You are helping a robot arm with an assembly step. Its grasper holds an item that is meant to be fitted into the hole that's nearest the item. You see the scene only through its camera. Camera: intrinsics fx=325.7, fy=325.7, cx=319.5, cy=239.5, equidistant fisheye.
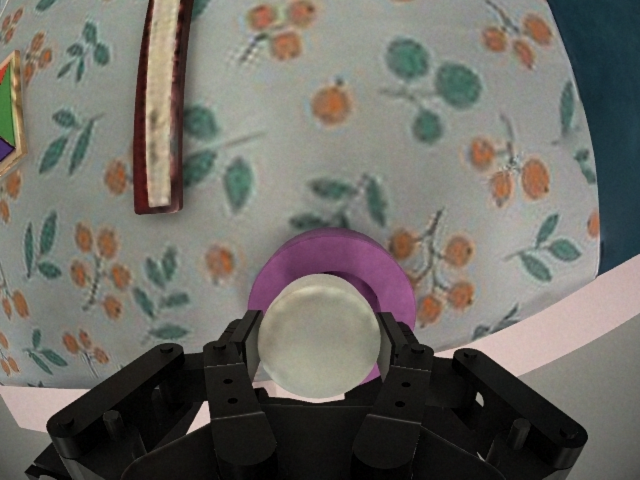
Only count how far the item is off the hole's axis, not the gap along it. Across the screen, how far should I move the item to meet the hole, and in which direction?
7.1 mm to the right
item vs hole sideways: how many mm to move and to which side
7.1 mm, right
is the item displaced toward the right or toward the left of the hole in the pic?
toward the left
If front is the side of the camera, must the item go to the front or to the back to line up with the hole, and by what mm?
To the back, 8.3 mm.
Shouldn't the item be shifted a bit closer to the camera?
No
